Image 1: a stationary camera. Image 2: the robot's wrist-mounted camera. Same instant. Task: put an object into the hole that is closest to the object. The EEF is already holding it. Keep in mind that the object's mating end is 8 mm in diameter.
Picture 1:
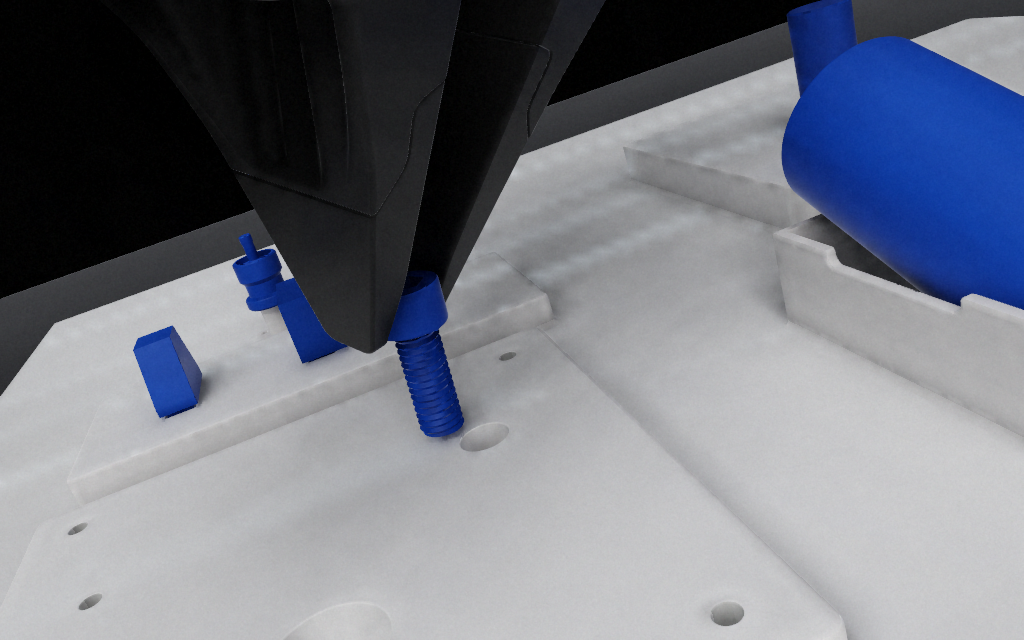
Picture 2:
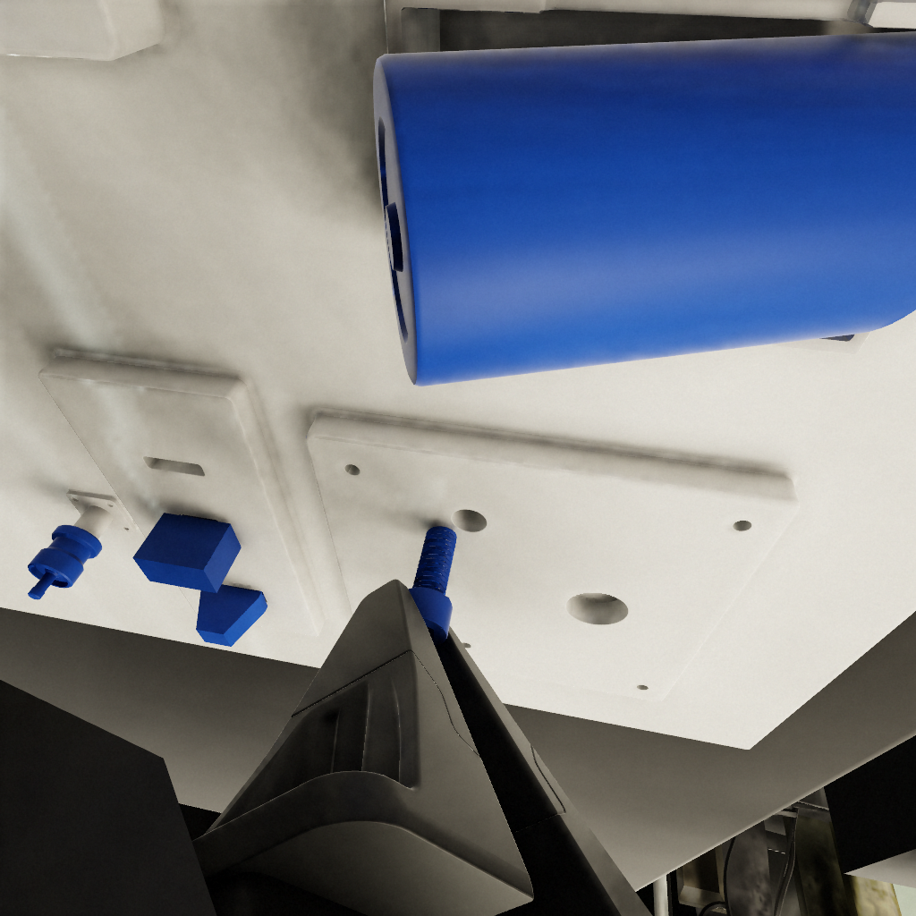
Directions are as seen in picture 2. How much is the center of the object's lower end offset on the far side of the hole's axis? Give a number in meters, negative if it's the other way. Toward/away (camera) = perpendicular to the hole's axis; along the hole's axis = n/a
+0.0067
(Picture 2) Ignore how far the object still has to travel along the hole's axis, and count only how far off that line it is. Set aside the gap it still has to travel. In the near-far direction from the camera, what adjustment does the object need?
Move it nearer the camera.
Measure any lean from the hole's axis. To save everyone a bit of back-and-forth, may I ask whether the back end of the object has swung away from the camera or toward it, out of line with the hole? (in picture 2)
Toward
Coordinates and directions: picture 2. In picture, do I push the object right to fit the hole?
Yes
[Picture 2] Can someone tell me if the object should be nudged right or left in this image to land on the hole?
It should be nudged right.
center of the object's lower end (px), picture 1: (442, 425)
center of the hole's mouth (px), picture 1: (484, 436)
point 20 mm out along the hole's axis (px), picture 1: (448, 336)
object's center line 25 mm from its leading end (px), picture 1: (406, 300)
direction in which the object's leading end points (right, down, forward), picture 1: [0.22, 0.90, 0.37]
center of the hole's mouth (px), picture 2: (468, 521)
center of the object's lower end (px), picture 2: (441, 535)
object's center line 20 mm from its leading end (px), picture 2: (426, 601)
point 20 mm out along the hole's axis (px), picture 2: (454, 589)
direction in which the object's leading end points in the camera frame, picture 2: [0.16, -0.67, 0.73]
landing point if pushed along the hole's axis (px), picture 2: (442, 530)
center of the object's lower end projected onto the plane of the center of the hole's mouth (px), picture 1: (445, 433)
